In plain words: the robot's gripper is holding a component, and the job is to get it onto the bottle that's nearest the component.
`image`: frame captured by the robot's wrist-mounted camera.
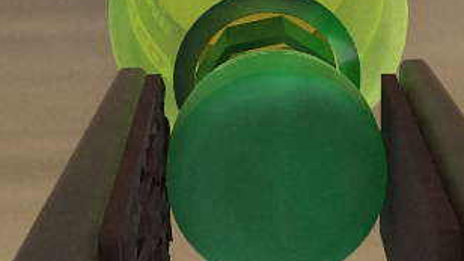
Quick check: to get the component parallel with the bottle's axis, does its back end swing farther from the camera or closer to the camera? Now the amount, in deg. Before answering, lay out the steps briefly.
If it were straight, the component would be seen about 22° from end-on
It's seen about 18° from end-on
Its back end leans 22 - 18 = 4° closer to the camera, so its leading end points farther from the camera
So: farther, 4°

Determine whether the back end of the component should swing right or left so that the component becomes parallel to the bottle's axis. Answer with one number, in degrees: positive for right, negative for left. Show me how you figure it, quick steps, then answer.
Leading end at [274, 146]
10 mm back along its center line: [277, 169]
If it were straight, that would be at [278, 175]
The difference has a component of 0.3 px left
At about 7.38 px/mm, that's 0.3 / 7.38 = 0.0 mm
Its back end leans asin(0.0 / 10) = 0° that way
So: 0

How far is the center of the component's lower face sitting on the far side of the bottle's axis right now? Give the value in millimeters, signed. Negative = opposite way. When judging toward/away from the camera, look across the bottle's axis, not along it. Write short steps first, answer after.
Leading end at [274, 146], bottle at [270, 107]
Gap along the axis ≈ 15.1 mm
Pushed straight on, it lands at [270, 110]
Its miss has a component of 2.4 px farther from the camera
Scale that way ≈ 5.93 px/mm
Offset = 2.4 / 5.93 = 0.4 mm
So: 0.4
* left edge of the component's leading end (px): [174, 160]
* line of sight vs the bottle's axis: 20°
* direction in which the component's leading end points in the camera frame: [-0.09, -0.15, 0.99]
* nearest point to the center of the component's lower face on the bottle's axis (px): [275, 144]
